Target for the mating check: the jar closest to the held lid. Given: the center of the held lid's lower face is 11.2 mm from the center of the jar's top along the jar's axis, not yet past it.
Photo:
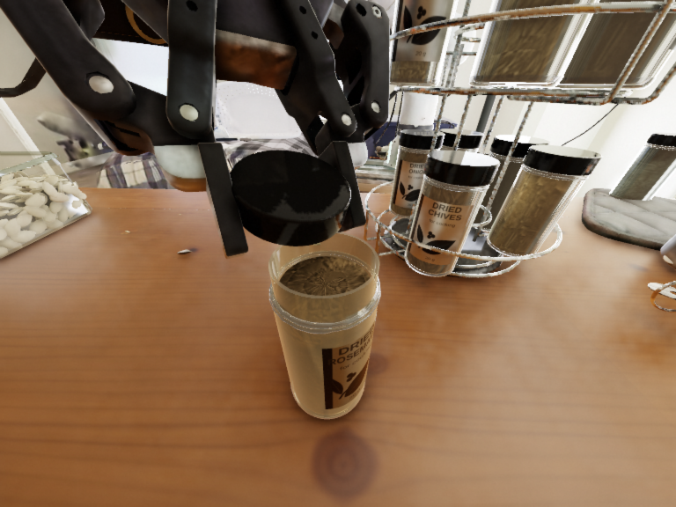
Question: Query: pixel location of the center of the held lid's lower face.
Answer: [291, 205]

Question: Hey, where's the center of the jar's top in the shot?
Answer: [324, 258]

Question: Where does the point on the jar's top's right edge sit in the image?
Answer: [377, 253]

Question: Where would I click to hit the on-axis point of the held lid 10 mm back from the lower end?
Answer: [293, 185]

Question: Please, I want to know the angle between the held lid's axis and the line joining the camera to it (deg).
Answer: 51

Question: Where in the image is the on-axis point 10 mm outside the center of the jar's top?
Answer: [323, 234]

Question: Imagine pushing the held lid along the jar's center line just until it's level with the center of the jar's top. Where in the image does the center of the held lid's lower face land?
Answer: [294, 229]

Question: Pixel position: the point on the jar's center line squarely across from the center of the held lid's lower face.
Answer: [323, 231]

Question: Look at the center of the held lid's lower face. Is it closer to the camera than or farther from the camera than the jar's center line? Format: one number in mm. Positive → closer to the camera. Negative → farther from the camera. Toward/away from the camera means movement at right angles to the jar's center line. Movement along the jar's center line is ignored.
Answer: -23.5

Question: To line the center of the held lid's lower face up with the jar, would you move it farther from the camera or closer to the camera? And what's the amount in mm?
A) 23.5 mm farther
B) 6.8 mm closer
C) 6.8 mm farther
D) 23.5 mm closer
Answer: D

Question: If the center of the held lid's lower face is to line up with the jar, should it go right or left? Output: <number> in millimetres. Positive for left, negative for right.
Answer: -11.0

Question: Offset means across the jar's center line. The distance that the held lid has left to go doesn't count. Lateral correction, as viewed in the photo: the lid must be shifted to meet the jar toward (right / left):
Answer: Right

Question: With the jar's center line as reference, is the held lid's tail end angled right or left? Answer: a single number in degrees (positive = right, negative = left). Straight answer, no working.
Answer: 10

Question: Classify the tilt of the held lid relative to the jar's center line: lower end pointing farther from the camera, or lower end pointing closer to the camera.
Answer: Farther
